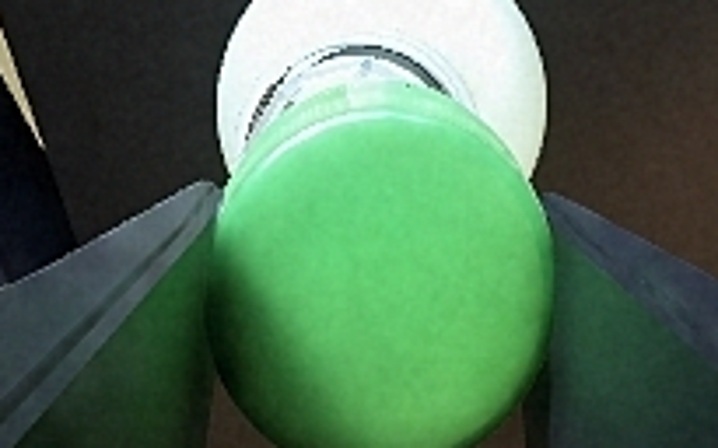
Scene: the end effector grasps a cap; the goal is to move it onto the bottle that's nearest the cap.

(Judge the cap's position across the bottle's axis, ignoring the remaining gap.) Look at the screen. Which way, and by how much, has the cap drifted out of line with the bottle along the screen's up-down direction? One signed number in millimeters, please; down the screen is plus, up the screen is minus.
+3 mm
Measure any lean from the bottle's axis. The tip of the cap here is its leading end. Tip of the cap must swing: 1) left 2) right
2
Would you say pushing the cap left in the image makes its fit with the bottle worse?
No
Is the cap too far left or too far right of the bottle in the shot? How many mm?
Right, 3 mm
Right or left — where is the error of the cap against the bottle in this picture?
Right
